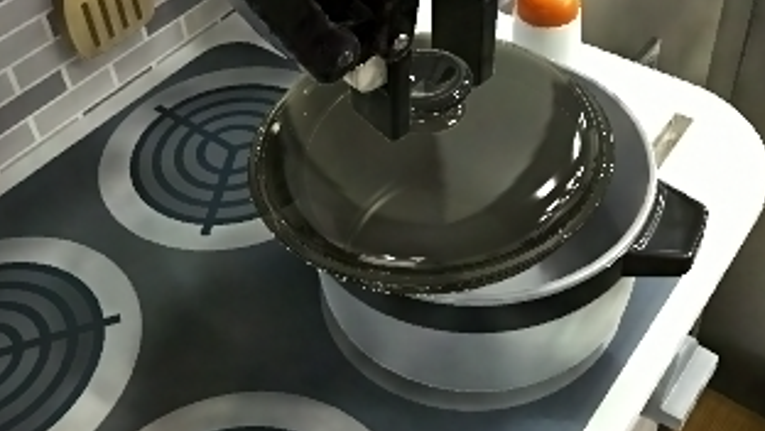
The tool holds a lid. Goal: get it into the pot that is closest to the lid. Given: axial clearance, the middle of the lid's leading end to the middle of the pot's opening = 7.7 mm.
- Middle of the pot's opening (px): [475, 156]
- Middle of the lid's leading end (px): [432, 165]
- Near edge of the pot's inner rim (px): [483, 293]
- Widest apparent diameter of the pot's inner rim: 343 px
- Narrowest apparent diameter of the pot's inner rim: 240 px
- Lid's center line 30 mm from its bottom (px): [425, 96]
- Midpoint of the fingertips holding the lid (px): [423, 95]
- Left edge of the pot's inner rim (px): [305, 161]
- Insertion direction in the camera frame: [0.03, 0.75, 0.66]
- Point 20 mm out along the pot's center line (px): [475, 113]
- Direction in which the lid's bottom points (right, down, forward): [0.06, 0.77, 0.64]
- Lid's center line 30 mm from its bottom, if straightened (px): [428, 97]
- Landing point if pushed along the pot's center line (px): [432, 181]

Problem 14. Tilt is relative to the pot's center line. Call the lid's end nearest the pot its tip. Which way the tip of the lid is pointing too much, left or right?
It points too much to the right.

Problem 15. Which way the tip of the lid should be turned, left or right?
It should be turned to the left.

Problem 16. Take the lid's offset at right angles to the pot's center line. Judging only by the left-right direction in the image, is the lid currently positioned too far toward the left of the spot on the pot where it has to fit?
Yes

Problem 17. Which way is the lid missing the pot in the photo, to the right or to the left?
It's missing it to the left.

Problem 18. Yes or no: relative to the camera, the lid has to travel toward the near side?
No

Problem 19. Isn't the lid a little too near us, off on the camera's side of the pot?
Yes

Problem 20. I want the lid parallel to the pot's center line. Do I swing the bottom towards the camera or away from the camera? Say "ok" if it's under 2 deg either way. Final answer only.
ok
